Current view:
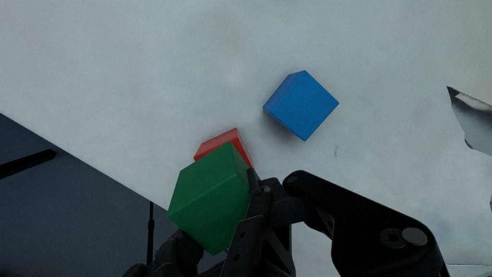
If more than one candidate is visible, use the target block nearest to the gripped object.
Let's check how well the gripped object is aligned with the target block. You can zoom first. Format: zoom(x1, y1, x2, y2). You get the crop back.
zoom(130, 80, 300, 250)
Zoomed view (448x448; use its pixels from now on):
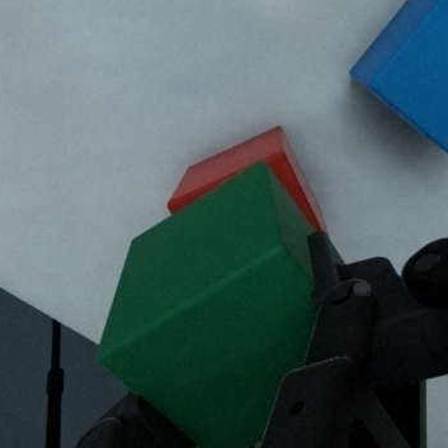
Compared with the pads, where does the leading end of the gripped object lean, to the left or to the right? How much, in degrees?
0°
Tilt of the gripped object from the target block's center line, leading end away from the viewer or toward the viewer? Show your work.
If it were straight, the gripped object would be seen about 27° from end-on
It's seen about 34° from end-on
Its back end leans 34 - 27 = 7° away from the viewer, so its leading end points toward the viewer
Final answer: toward
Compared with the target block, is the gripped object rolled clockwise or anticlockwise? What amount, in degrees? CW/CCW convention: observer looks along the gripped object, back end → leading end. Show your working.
Across its leading end, its midline runs from [176, 288] to [302, 212]
Matched to the target block, that would run from [171, 282] to [306, 219]
So it's rolled about 7° anticlockwise
Final answer: anticlockwise, 7°
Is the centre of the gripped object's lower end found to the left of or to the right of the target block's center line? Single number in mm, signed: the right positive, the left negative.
-4.1
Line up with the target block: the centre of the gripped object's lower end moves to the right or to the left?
right
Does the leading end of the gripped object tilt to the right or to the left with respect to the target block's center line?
left
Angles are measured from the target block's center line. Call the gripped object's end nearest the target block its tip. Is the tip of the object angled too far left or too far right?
Too far left
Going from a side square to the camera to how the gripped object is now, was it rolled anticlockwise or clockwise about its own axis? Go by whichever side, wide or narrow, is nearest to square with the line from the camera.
anticlockwise
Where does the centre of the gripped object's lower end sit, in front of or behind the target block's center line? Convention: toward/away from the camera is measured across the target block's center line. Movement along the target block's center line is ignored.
in front
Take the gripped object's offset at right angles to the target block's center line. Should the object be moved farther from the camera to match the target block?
Yes
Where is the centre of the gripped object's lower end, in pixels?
[239, 250]
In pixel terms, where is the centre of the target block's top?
[252, 232]
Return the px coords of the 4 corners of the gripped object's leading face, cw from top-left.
[129, 239], [262, 156], [337, 261], [218, 332]
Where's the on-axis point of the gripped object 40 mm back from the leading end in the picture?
[244, 338]
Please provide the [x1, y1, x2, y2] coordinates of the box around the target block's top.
[164, 150, 336, 307]
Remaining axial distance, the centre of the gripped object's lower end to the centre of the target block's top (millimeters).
25.7 mm
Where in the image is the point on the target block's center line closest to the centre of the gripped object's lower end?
[249, 264]
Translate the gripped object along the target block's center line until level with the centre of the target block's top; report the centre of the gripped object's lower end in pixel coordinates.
[243, 220]
